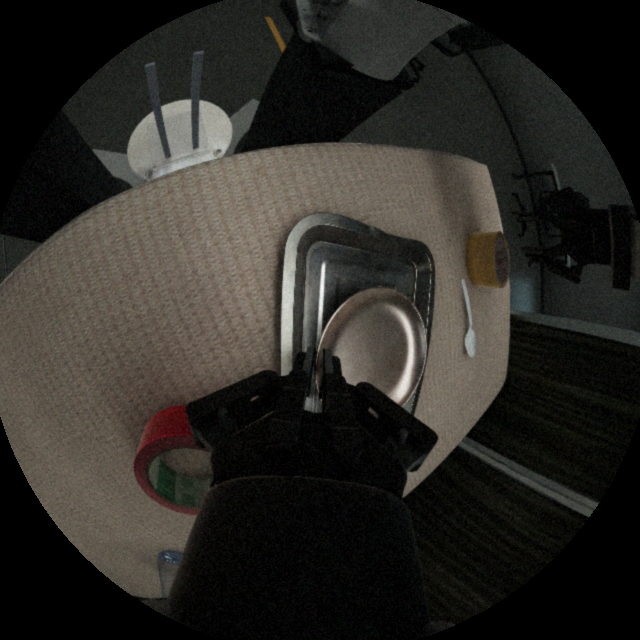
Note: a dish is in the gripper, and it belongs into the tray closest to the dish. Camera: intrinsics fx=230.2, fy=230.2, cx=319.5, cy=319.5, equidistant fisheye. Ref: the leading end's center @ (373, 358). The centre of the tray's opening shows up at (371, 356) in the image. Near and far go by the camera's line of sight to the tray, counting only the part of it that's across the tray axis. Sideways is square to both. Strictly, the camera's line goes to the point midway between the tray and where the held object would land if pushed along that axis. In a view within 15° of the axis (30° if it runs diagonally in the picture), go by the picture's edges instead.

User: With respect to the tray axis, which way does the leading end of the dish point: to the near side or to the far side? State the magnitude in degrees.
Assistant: far side, 2 degrees
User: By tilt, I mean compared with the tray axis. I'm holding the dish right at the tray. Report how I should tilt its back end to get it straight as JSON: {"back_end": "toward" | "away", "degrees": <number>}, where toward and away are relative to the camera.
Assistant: {"back_end": "away", "degrees": 2}
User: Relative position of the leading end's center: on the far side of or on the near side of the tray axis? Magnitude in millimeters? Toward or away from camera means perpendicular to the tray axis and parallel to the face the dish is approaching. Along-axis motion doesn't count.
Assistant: near side, 1.4 mm
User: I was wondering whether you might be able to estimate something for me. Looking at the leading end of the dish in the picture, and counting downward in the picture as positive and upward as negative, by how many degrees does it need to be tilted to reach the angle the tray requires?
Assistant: -4°
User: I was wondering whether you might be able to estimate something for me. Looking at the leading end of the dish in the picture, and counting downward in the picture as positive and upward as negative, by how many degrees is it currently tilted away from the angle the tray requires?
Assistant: +4°
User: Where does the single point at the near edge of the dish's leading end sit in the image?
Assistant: (330, 339)
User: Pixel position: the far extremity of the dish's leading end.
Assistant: (405, 372)
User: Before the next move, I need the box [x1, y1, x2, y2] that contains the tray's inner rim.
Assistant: [291, 222, 430, 467]
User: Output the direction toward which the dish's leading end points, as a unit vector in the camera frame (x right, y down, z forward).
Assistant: [-0.44, -0.07, 0.90]
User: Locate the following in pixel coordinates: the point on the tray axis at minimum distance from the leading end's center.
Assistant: (374, 358)
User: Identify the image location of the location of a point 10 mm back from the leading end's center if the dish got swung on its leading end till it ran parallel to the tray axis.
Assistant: (379, 361)
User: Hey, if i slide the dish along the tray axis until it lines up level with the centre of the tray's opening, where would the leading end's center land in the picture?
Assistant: (370, 357)
